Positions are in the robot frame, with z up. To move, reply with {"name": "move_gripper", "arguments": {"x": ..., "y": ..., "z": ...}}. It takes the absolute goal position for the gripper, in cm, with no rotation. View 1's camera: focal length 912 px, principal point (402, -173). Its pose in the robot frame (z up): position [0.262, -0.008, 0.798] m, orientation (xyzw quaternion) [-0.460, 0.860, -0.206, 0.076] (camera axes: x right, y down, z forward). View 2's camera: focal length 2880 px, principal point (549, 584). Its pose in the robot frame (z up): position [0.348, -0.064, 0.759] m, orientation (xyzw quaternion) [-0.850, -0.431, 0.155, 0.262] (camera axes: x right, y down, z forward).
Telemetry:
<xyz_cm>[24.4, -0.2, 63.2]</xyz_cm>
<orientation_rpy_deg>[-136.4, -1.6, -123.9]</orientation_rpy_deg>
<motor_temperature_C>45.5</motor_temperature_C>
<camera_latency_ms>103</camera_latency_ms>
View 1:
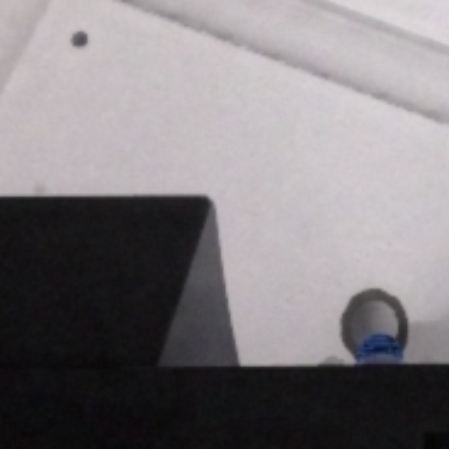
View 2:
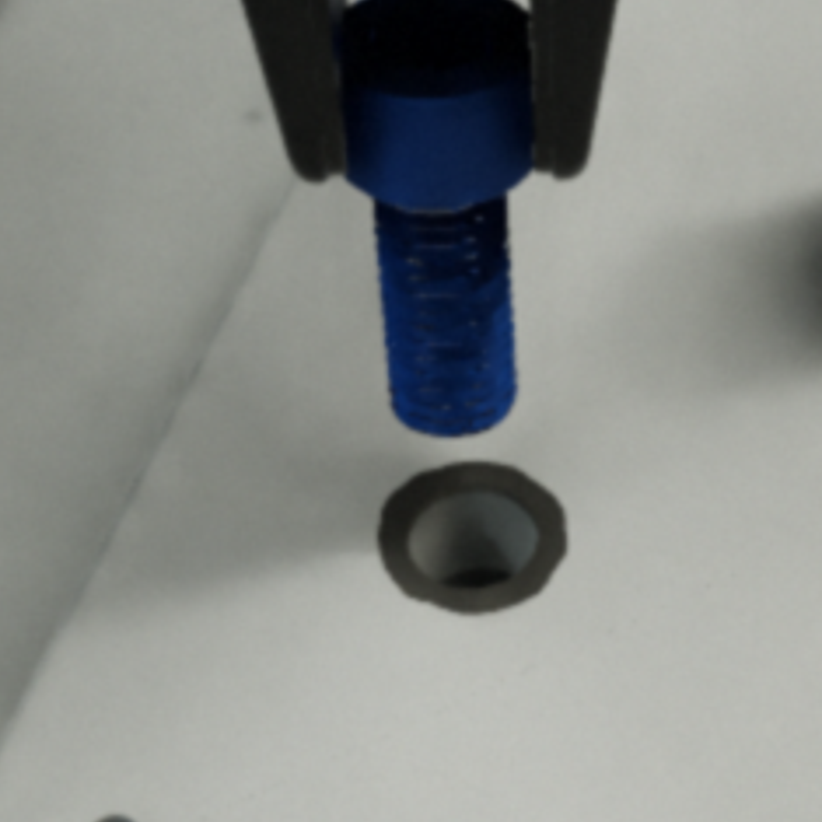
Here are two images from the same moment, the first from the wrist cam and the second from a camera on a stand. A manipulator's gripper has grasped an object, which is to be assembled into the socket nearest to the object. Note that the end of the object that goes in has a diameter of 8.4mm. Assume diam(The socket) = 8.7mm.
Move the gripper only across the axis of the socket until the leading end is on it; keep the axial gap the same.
{"name": "move_gripper", "arguments": {"x": 24.8, "y": -0.4, "z": 63.2}}
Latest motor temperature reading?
45.5 C
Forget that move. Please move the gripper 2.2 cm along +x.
{"name": "move_gripper", "arguments": {"x": 26.6, "y": -0.2, "z": 63.2}}
